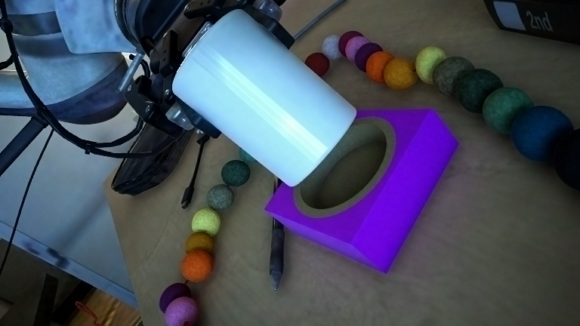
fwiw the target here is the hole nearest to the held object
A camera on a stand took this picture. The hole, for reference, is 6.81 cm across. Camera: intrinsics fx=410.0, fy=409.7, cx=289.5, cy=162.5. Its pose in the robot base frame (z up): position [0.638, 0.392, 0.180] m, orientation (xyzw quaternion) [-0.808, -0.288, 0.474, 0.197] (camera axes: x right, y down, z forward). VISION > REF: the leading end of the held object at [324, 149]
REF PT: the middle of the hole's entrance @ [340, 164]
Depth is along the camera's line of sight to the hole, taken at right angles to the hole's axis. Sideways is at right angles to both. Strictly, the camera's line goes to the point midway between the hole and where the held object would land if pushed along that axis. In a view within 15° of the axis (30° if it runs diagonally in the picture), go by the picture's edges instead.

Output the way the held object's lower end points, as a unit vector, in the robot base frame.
[0.40, 0.01, -0.91]
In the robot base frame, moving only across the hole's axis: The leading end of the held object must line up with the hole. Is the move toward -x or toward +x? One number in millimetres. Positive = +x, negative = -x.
1
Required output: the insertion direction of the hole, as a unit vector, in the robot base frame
[0.00, 0.00, -1.00]
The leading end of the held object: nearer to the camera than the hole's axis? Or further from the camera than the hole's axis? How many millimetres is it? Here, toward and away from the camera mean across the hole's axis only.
1 mm further
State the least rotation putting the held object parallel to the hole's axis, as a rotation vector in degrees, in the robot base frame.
[-1, 24, 0]
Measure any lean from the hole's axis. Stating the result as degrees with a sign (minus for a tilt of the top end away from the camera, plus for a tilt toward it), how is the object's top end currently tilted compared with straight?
-24°
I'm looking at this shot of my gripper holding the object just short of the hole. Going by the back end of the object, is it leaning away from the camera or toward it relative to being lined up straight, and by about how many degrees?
Away from the camera, 24°
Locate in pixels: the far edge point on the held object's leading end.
[321, 144]
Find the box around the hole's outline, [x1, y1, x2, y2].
[300, 123, 386, 209]
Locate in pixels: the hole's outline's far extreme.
[321, 145]
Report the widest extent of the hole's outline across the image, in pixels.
106
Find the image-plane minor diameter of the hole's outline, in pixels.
59
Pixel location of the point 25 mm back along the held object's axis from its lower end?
[293, 123]
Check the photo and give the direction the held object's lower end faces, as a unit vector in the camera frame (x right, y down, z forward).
[0.76, 0.64, 0.08]
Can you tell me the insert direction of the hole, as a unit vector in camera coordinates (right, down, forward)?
[0.65, 0.59, 0.47]
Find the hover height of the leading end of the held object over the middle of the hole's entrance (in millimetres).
16
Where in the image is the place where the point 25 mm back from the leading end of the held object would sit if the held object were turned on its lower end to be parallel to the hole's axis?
[298, 124]
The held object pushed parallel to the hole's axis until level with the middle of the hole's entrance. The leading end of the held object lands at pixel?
[339, 164]
